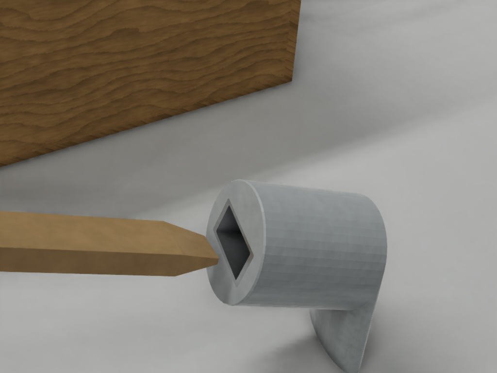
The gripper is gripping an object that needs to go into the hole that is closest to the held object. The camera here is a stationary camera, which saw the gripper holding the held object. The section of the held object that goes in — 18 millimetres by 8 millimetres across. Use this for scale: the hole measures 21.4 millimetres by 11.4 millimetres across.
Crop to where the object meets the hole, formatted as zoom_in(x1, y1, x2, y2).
zoom_in(0, 70, 300, 370)
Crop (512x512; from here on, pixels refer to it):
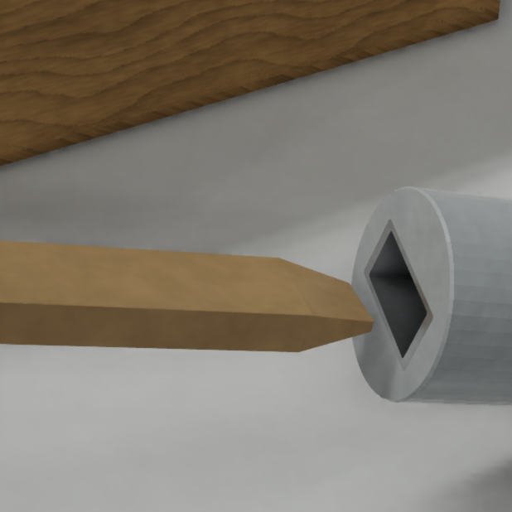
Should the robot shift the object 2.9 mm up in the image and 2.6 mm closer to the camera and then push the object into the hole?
No. Turn the object 11° clockwise, as seen from its tail end. Then make that move, and push it straight in.
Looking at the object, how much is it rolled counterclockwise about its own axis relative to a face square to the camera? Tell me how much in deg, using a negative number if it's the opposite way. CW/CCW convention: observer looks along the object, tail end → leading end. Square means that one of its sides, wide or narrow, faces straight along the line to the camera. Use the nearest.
-33
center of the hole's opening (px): [396, 293]
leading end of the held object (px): [360, 307]
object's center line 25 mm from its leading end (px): [229, 301]
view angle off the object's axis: 63°
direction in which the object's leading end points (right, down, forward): [0.87, 0.08, 0.49]
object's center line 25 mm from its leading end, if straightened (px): [228, 297]
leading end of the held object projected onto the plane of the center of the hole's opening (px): [388, 309]
